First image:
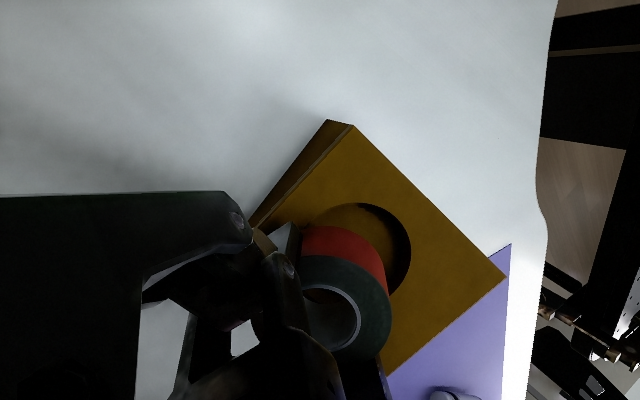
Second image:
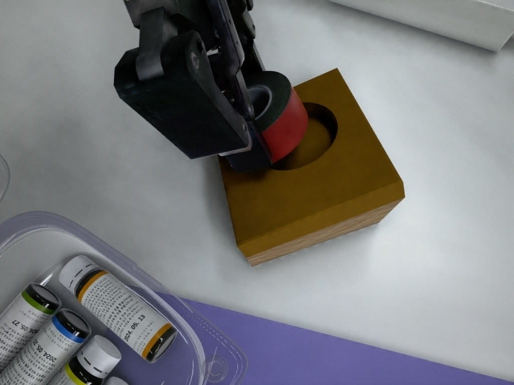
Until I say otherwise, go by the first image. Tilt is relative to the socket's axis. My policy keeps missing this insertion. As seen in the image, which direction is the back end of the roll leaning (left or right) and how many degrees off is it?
Left, 6 degrees

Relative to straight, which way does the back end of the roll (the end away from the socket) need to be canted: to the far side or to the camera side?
Camera side

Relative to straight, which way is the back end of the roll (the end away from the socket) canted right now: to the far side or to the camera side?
Far side

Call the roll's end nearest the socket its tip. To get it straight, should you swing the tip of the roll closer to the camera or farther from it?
farther

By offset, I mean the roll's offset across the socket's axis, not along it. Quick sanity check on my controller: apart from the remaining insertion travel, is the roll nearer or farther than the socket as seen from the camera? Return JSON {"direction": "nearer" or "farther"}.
{"direction": "farther"}

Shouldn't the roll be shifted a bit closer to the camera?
Yes

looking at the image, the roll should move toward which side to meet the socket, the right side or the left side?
the right side
